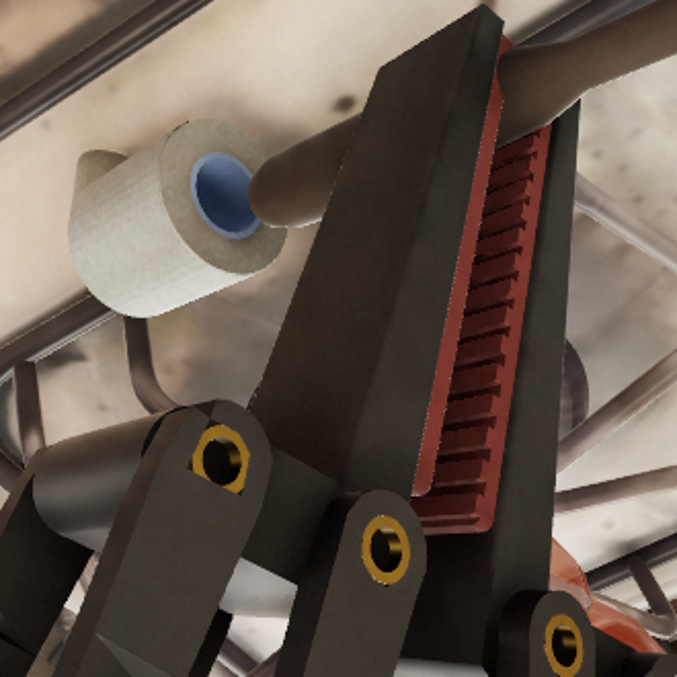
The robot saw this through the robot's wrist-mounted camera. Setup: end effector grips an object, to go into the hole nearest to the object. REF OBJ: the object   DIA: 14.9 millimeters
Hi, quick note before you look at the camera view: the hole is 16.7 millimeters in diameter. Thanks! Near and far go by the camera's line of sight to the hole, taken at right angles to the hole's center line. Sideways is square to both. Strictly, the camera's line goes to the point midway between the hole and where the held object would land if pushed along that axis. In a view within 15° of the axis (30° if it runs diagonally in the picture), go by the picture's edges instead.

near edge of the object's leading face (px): (247,210)
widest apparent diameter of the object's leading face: 61 px
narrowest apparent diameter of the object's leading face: 47 px

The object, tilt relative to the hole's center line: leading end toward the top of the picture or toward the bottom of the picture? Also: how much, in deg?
2 degrees up

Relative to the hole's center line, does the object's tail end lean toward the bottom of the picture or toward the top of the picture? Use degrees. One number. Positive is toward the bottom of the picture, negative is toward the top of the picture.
+2
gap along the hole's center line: 12.6 mm
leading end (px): (269,199)

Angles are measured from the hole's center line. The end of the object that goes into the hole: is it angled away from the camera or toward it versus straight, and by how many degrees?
Away from the camera, 8°

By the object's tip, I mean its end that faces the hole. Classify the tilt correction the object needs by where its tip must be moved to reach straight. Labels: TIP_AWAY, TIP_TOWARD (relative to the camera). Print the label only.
TIP_TOWARD
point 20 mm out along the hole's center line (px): (291,161)
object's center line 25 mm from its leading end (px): (350,164)
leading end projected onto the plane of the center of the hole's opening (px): (229,218)

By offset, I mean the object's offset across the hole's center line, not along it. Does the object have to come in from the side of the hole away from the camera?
No
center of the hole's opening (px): (227,194)
